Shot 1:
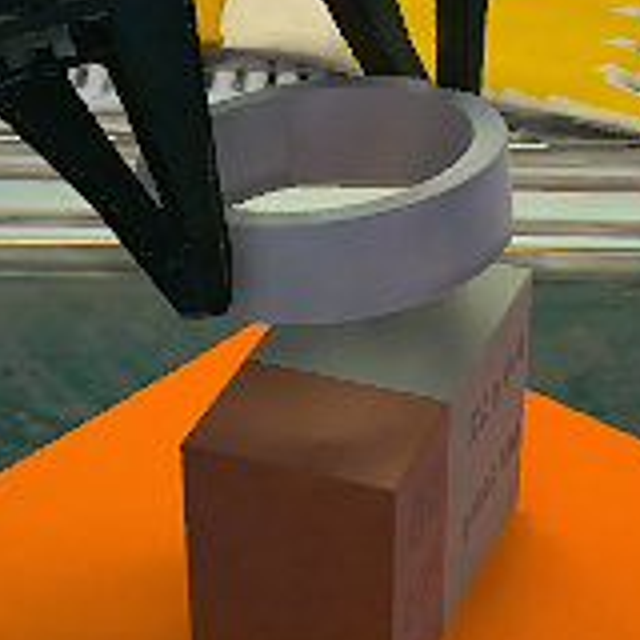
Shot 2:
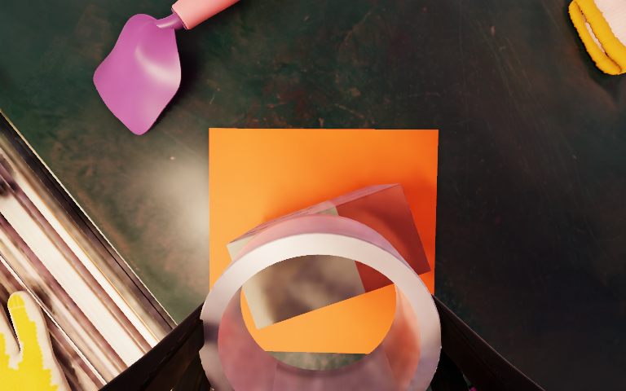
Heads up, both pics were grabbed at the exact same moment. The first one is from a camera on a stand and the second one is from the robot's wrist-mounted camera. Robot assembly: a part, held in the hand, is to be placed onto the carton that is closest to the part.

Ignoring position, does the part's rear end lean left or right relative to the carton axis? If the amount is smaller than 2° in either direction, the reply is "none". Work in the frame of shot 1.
Left

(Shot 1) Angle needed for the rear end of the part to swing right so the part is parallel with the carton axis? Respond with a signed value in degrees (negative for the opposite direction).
+6.8

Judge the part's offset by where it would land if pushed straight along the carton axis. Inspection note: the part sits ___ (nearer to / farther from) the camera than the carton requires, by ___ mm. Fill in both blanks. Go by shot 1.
Farther from, 14.0 mm

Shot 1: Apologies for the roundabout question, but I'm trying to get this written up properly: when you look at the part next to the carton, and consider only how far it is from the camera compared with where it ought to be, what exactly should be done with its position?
Move it closer to the camera

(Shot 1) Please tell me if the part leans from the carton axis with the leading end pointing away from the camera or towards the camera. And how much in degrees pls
Towards, 5.0°

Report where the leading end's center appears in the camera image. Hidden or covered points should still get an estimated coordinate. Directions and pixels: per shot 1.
(332, 241)

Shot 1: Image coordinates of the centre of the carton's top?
(365, 351)

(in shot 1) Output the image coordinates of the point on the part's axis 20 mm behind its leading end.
(322, 162)

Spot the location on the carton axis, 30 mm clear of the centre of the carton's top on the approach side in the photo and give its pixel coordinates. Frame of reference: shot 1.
(366, 239)

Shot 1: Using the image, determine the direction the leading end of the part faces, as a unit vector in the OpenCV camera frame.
[0.09, 0.80, 0.59]

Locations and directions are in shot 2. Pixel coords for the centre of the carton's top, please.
(328, 257)

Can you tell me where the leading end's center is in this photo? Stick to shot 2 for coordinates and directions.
(318, 304)

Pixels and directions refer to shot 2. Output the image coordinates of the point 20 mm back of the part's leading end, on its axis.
(318, 340)

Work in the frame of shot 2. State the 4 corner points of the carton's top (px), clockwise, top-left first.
(224, 244), (402, 182), (433, 271), (256, 331)

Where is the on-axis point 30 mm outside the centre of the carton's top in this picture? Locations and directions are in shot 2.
(331, 280)

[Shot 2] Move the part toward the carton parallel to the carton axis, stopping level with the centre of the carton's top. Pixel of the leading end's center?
(318, 284)

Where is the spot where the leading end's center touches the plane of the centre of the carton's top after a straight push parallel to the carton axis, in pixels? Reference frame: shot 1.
(332, 320)
